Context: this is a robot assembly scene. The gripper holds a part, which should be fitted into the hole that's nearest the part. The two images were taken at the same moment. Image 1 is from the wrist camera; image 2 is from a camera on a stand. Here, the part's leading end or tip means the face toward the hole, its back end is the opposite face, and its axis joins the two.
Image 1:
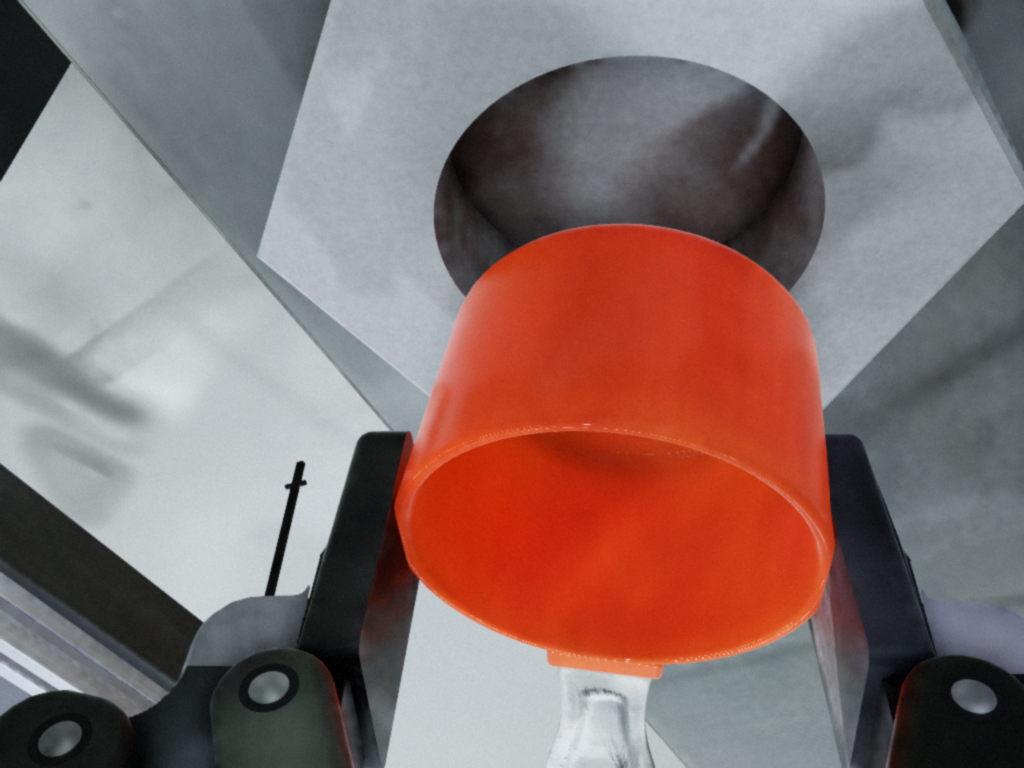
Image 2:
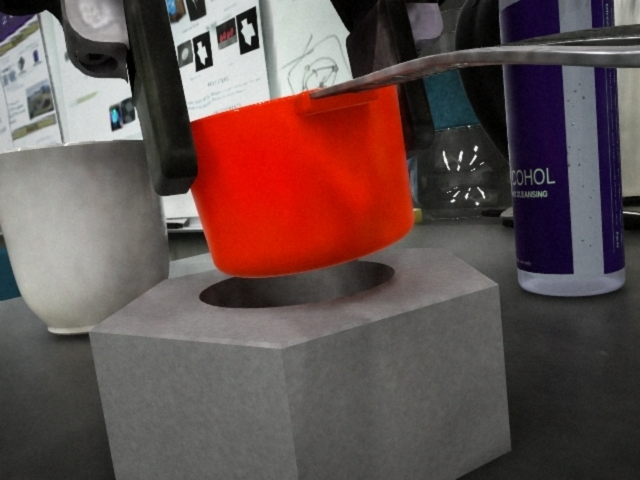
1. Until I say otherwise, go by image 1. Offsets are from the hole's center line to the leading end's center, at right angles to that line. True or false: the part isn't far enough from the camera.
False

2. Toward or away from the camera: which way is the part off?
Away from the camera

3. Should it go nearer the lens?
Yes

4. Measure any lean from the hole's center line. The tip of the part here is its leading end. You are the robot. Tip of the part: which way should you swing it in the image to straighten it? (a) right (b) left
b
